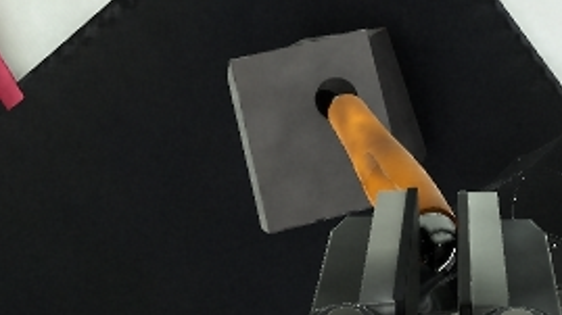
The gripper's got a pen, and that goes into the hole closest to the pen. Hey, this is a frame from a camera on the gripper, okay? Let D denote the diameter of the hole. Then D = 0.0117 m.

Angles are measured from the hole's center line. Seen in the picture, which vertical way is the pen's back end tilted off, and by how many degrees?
Down, 15°

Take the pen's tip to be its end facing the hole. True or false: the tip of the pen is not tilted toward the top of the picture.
False

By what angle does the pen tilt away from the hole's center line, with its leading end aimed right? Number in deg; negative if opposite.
-1

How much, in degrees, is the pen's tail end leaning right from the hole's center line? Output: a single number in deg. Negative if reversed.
+1

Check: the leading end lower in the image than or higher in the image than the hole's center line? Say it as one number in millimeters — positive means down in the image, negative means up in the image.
+0.4
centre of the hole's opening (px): (336, 99)
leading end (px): (338, 99)
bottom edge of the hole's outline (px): (336, 121)
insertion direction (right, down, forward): [-0.12, 0.20, 0.97]
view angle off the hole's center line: 8 degrees
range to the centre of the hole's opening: 31.8 cm
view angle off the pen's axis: 13 degrees
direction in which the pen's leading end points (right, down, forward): [-0.14, -0.07, 0.99]
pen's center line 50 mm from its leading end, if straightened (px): (361, 82)
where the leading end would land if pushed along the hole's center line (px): (337, 100)
